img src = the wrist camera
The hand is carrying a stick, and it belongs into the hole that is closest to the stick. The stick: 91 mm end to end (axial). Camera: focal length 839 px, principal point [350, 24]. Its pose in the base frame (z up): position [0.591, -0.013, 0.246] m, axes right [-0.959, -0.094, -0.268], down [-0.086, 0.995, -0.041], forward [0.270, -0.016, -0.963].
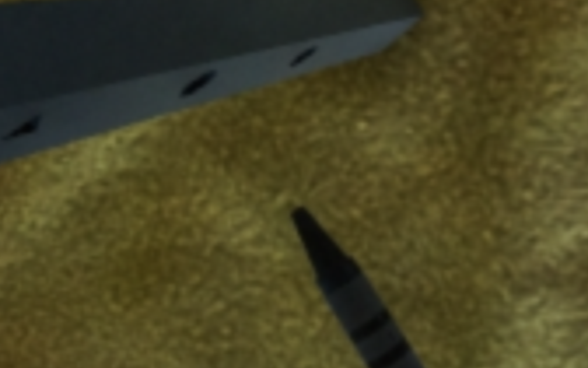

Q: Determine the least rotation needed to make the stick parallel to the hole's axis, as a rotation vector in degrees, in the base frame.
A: [2, 2, 3]

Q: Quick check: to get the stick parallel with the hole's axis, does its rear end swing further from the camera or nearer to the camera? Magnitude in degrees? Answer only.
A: 3° nearer

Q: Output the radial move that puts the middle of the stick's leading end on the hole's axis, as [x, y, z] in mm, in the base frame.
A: [1.8, 1.7, -1.5]

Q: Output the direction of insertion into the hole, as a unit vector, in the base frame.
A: [0.68, -0.73, 0.00]
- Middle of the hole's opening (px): [198, 83]
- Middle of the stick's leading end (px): [294, 207]
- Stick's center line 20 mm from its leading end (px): [359, 310]
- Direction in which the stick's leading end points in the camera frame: [-0.55, -0.82, 0.15]
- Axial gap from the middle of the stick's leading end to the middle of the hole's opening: 27.8 mm
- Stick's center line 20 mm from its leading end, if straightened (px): [364, 308]
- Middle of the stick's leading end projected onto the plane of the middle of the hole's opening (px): [204, 75]
